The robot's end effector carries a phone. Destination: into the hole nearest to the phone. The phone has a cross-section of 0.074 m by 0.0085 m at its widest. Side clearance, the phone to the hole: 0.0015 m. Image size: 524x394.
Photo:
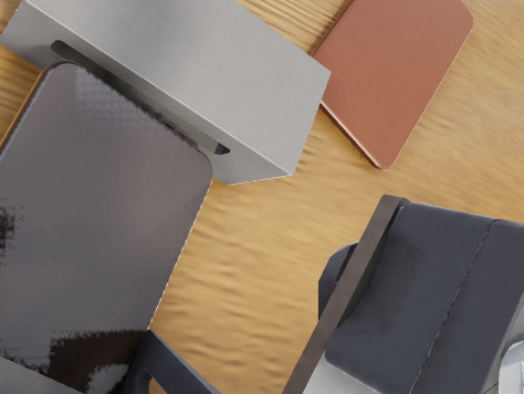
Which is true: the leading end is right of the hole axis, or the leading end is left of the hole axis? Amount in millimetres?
1 mm right
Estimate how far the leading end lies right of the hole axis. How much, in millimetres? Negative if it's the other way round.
1
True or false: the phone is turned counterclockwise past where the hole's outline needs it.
False
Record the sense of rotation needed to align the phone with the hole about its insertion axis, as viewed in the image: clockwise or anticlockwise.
anticlockwise
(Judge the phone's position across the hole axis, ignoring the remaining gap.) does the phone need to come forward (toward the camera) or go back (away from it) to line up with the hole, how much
back, 5 mm
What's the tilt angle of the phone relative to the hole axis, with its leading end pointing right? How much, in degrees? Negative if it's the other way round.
1
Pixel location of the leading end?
[140, 111]
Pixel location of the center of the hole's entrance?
[143, 101]
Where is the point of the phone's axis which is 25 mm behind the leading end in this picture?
[110, 173]
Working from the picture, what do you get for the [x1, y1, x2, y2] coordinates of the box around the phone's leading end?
[63, 58, 210, 158]
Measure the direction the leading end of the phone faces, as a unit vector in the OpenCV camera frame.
[0.42, -0.85, 0.31]
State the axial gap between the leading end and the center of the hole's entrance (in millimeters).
6
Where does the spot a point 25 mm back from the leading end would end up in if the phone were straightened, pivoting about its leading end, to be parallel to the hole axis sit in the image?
[110, 173]
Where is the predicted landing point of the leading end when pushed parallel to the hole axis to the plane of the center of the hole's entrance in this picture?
[147, 97]
